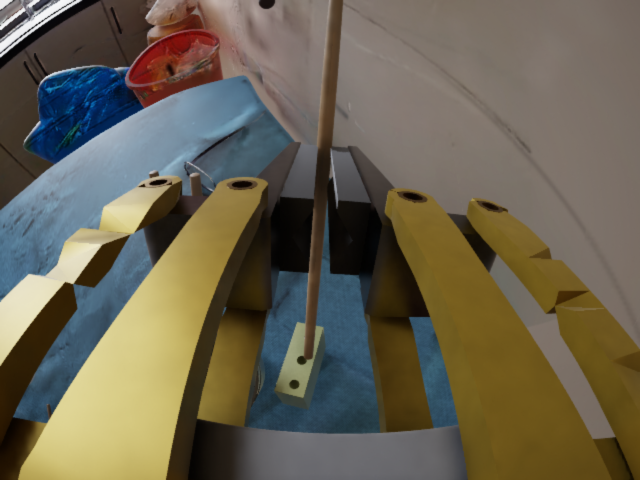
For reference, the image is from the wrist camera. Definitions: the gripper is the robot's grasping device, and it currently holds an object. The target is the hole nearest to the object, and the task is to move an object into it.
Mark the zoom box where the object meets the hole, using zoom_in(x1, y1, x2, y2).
zoom_in(260, 290, 360, 390)
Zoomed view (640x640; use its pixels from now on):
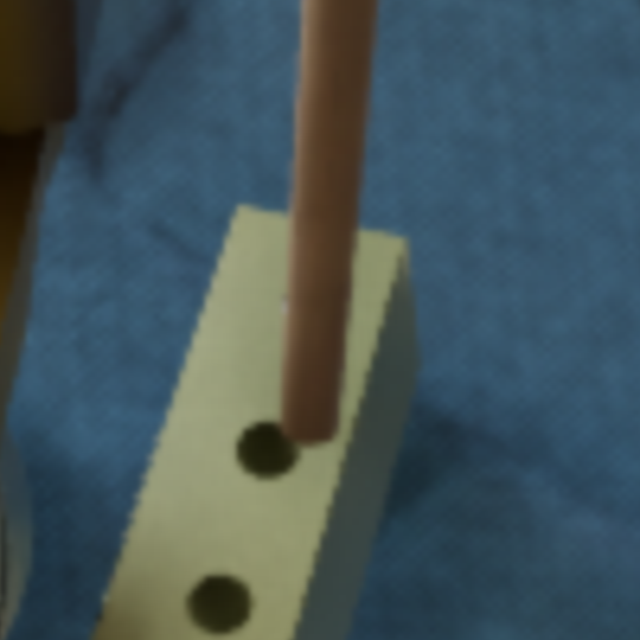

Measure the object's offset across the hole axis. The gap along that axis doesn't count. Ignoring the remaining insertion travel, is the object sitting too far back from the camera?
No.

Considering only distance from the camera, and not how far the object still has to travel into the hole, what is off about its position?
It is too close to the camera

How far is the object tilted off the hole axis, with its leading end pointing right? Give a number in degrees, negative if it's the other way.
-10.3

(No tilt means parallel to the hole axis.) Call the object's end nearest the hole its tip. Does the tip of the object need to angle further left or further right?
Further right

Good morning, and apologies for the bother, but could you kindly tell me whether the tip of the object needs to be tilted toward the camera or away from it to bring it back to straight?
Away

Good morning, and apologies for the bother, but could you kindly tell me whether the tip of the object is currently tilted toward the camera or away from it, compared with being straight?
Toward
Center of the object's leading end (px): x=309, y=424
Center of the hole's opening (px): x=267, y=449
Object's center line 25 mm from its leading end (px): x=319, y=288
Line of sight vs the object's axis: 35.0°
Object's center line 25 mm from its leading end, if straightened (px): x=285, y=329
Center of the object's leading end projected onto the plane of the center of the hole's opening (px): x=316, y=453
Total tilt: 14.0°
